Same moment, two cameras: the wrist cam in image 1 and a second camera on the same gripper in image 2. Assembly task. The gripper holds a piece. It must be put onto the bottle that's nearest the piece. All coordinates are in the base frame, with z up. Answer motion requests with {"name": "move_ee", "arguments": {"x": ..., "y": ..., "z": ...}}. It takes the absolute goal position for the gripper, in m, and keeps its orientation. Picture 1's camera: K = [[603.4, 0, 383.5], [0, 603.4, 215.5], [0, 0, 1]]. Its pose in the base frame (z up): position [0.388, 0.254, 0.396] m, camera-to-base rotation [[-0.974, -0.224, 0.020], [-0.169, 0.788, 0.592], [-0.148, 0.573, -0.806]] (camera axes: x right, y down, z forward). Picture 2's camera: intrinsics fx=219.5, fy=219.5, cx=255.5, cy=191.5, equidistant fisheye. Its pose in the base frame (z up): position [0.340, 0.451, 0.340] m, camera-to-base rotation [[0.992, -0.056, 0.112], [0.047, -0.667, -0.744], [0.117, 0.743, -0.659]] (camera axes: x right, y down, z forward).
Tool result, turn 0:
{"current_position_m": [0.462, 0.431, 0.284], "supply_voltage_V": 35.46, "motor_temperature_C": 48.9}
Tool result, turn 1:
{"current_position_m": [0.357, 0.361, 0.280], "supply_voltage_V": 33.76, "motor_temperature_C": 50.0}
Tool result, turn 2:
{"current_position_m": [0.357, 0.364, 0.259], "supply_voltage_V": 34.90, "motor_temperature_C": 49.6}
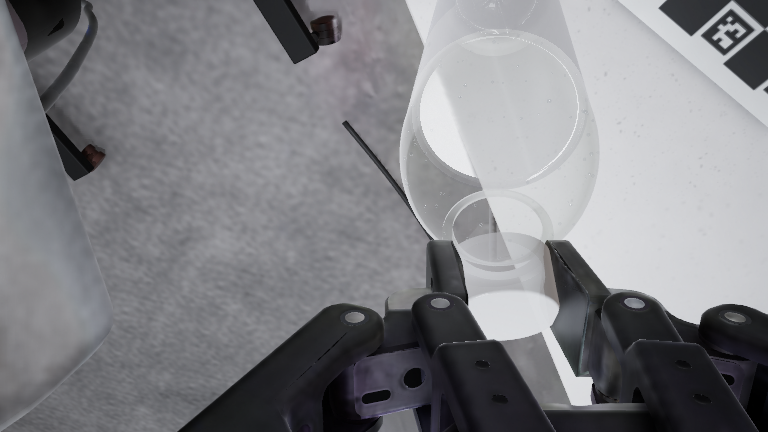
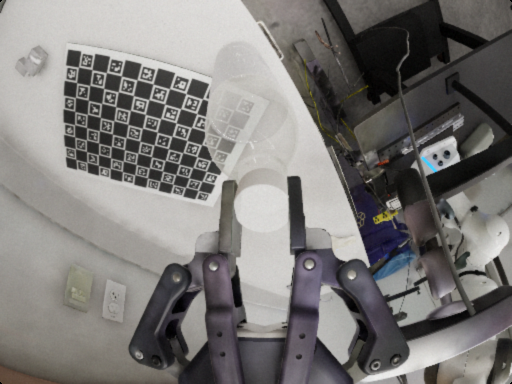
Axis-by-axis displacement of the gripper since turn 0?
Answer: [-0.105, -0.067, -0.025]

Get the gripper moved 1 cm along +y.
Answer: {"name": "move_ee", "arguments": {"x": 0.357, "y": 0.374, "z": 0.259}}

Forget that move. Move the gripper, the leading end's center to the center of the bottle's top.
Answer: {"name": "move_ee", "arguments": {"x": 0.357, "y": 0.364, "z": 0.248}}
